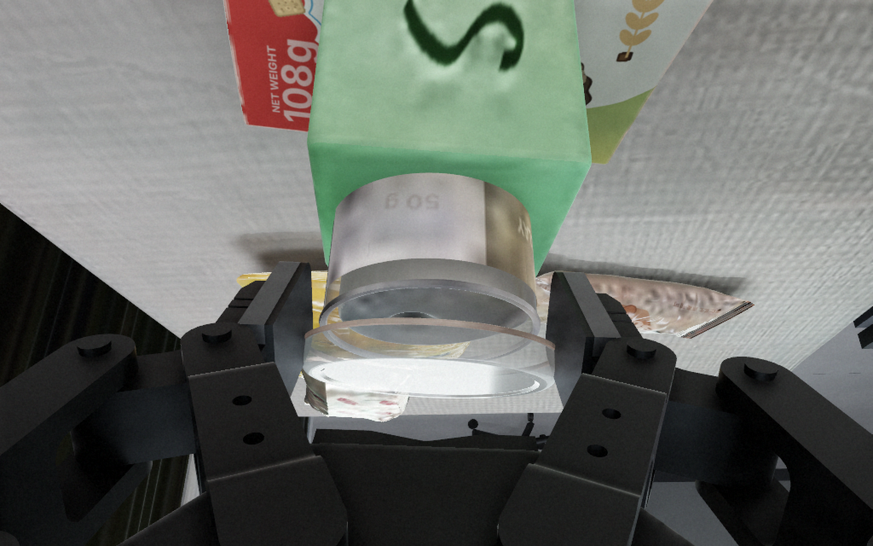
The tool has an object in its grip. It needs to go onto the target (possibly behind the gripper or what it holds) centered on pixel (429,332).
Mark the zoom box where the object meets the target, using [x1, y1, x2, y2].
[140, 36, 650, 546]
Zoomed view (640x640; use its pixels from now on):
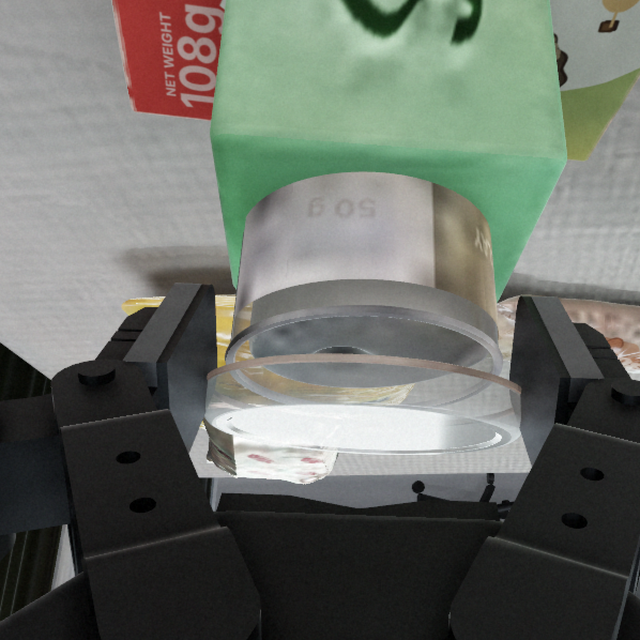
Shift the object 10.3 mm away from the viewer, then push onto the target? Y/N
No. Swing the object's tail end 2 deg to the right and 8 deg toward the viewer, pivoting on its leading end. Then make that move, and guide it straight on.
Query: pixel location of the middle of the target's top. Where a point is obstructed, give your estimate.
[364, 372]
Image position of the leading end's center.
[365, 393]
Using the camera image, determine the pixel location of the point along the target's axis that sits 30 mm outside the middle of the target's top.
[362, 514]
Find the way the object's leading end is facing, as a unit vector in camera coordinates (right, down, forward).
[0.05, -0.95, 0.31]
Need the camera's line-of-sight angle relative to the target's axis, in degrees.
69
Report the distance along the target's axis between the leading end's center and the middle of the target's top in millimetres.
8.5 mm
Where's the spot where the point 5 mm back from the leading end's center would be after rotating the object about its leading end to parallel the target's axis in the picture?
[365, 417]
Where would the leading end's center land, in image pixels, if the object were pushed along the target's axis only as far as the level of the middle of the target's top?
[365, 353]
